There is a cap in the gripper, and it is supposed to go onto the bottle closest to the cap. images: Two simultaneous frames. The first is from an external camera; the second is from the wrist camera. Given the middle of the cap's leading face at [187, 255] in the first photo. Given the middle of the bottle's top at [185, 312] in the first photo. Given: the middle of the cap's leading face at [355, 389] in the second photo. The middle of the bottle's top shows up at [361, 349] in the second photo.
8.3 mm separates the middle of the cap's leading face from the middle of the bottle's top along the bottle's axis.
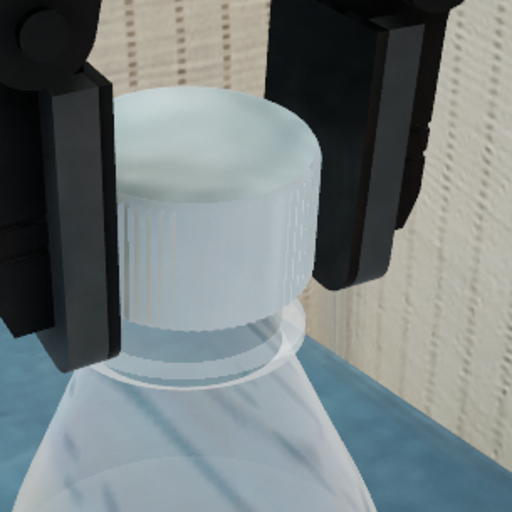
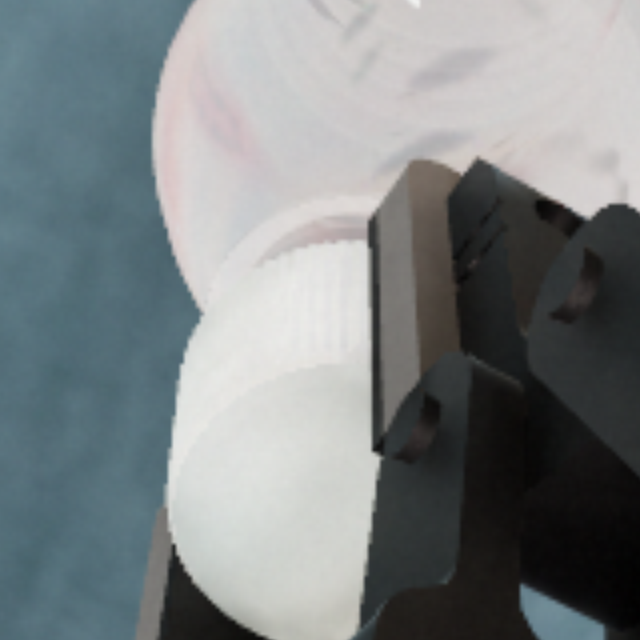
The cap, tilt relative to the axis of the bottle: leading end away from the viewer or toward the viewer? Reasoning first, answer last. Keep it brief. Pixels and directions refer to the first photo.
Leading end at [187, 255]
10 mm back along its center line: [189, 190]
If it were straight, that would be at [185, 185]
The difference has a component of 4.3 px toward the viewer
At about 2.87 px/mm, that's 4.3 / 2.87 = 1.5 mm
Its tail end leans asin(1.5 / 10) = 9° that way, so its leading end points away from the viewer
=> Away
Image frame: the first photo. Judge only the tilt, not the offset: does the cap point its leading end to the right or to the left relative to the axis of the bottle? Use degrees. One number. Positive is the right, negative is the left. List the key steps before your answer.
Leading end at [187, 255]
10 mm back along its center line: [189, 190]
If it were straight, that would be at [185, 185]
The difference has a component of 3.3 px to the right
At about 7.81 px/mm, that's 3.3 / 7.81 = 0.4 mm
Its tail end leans asin(0.4 / 10) = 2° that way, so its leading end points to the left
=> -2
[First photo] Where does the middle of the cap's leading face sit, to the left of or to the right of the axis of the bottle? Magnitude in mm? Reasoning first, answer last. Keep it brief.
Leading end at [187, 255], bottle at [185, 312]
Gap along the axis ≈ 8.3 mm
Pushed straight on, it lands at [189, 311]
Its miss has a component of 4.1 px to the right
Scale that way ≈ 7.41 px/mm
Offset = 4.1 / 7.41 = 0.6 mm
=> 0.6 mm right
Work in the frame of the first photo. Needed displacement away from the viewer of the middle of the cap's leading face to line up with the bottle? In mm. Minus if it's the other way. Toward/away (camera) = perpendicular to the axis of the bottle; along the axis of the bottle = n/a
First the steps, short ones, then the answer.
The first photo: leading end at [187, 255], bottle at [185, 312]
The second photo: leading end at [355, 389], bottle at [361, 349]
Let g be the gap along the axis, d the offset away from the first photo's camera, and s the offset to the right in the first photo
s ≈ 0.6 mm
In the first photo it looks 7.4 mm out along the axis: 0.88 g + 0.48 d = 7.4
In the second photo it looks 3.7 mm out along the axis: 0.49 g - 0.65 d - 0.58 s = 3.7
Solving: g = 8.4 mm, d = 0.1 mm
=> -0.1
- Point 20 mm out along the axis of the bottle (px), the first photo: [181, 174]
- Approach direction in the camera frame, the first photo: [0.05, 0.93, 0.35]
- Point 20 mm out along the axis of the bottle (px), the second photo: [336, 461]
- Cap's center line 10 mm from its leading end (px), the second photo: [355, 457]
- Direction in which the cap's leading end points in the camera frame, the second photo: [-0.03, -0.37, 0.93]
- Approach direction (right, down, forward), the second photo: [0.08, -0.27, 0.96]
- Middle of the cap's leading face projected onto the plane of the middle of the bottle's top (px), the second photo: [365, 345]
